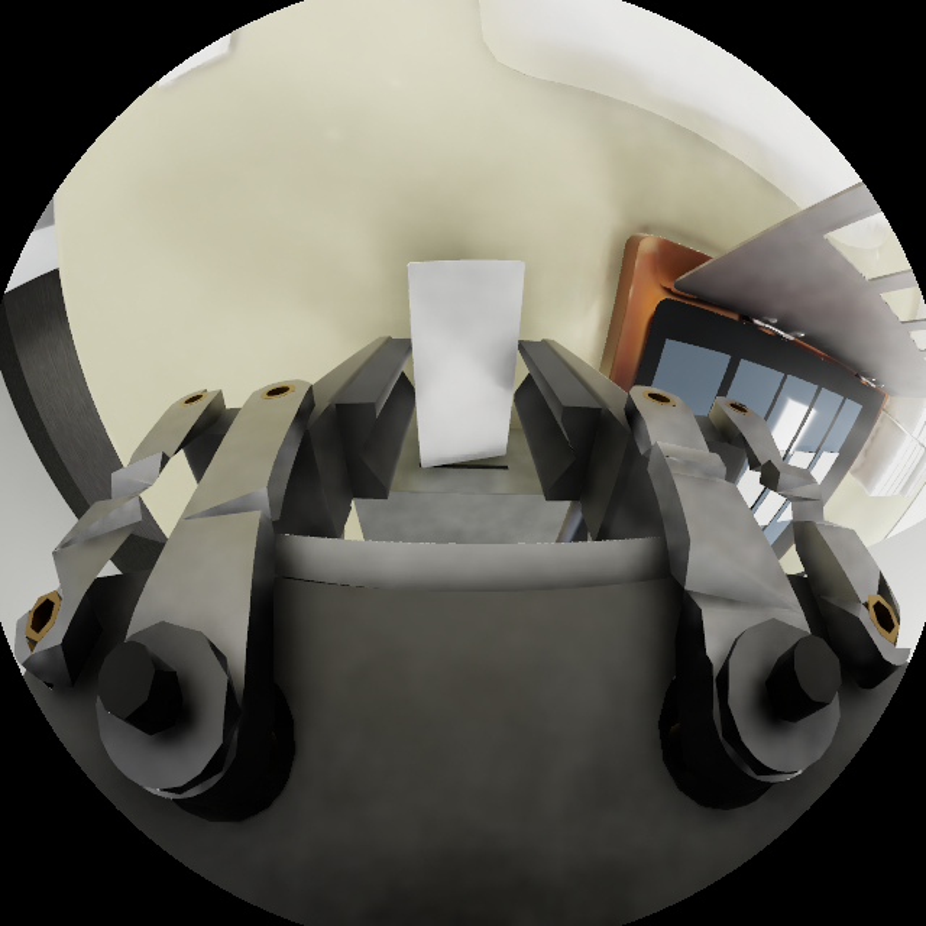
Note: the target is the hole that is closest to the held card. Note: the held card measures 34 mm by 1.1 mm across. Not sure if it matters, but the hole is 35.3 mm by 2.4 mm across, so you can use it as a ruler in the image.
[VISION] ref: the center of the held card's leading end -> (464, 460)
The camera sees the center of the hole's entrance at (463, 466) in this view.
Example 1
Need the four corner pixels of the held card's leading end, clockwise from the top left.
(421, 466), (504, 453), (505, 454), (421, 468)
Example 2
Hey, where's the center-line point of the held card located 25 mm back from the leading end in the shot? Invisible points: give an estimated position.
(465, 405)
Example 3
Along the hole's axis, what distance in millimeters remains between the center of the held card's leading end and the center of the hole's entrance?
2 mm
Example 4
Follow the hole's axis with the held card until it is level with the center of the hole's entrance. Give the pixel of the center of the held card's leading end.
(464, 464)
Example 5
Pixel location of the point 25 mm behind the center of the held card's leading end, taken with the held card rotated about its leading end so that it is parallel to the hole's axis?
(467, 404)
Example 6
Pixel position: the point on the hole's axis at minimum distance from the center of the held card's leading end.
(464, 462)
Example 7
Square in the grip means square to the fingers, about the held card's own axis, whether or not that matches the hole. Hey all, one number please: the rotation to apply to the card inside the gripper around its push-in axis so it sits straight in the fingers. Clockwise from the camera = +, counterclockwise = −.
14°
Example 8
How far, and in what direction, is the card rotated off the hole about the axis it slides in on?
14 degrees counterclockwise
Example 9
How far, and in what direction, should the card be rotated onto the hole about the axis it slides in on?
14 degrees clockwise
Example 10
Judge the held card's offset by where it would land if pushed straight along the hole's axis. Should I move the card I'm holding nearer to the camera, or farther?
I should move it nearer.
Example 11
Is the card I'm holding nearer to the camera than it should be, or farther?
It's farther than it should be.
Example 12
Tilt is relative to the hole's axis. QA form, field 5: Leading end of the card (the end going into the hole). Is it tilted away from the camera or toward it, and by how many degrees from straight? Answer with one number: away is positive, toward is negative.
2°
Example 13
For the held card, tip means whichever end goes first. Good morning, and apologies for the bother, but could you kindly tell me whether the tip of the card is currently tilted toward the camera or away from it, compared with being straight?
Away
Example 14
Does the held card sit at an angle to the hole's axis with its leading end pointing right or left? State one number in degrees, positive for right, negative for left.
+1
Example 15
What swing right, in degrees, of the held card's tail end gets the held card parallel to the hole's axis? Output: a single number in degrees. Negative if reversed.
+1
